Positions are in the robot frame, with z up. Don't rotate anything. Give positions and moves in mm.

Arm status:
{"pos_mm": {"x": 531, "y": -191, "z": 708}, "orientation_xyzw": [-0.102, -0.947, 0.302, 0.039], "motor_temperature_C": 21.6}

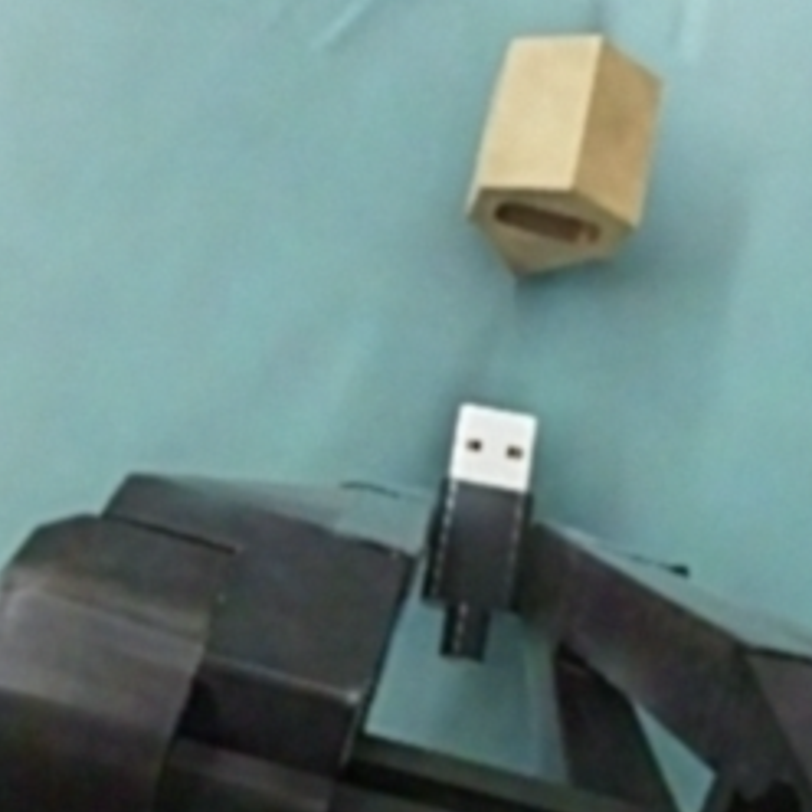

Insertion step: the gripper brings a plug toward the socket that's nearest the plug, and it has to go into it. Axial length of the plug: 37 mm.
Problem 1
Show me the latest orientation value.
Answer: [-0.102, -0.947, 0.302, 0.039]

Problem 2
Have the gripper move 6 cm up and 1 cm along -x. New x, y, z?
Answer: {"x": 521, "y": -191, "z": 768}
